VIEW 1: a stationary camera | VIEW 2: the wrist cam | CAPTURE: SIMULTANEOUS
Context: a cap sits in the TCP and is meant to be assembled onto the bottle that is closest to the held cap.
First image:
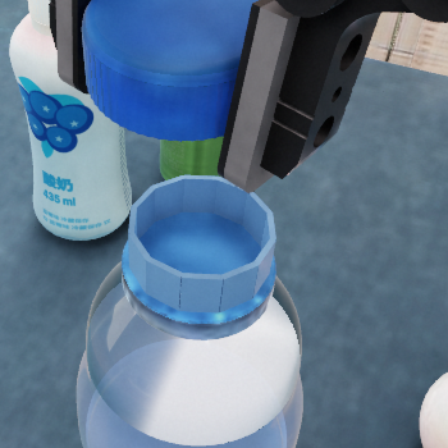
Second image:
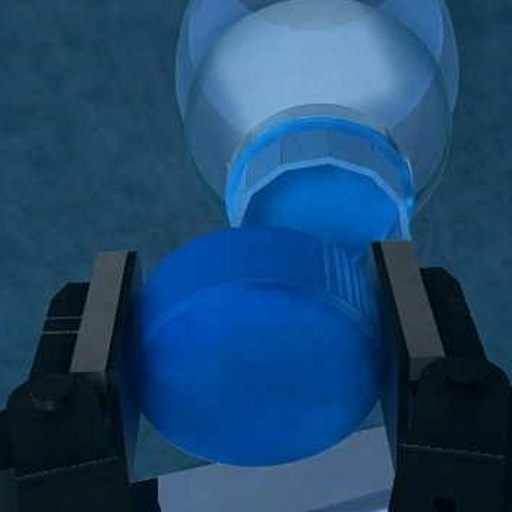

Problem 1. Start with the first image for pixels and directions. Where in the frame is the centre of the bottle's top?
(201, 222)
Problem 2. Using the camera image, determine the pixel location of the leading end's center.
(182, 76)
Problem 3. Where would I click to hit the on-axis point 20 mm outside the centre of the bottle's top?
(207, 155)
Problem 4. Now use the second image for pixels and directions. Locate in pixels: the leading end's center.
(256, 320)
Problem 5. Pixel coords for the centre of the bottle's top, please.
(320, 236)
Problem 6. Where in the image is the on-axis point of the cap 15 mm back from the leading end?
(259, 385)
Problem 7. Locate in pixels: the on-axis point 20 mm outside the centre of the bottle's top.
(323, 296)
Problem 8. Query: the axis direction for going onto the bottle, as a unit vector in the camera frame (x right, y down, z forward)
[0.02, -0.51, 0.86]
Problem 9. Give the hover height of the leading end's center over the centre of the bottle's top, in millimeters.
32.5 mm
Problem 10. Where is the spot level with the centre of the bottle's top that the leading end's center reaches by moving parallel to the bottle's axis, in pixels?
(260, 217)
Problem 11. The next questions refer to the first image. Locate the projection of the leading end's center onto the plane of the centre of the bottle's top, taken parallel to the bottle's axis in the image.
(176, 191)
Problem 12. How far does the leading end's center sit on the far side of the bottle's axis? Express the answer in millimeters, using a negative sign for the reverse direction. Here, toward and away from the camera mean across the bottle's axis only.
10.3
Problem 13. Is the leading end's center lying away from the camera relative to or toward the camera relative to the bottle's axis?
away
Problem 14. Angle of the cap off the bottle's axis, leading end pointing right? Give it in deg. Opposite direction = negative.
0
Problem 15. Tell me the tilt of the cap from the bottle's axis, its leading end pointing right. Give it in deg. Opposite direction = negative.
0
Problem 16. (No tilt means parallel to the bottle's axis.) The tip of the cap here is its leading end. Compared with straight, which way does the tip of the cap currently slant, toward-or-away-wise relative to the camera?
Away from the camera
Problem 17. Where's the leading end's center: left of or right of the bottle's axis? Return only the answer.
left
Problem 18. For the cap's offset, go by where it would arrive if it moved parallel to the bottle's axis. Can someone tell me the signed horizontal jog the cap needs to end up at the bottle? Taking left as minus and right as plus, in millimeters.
+6.5 mm
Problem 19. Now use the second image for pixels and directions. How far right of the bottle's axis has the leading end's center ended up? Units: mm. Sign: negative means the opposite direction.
-11.4
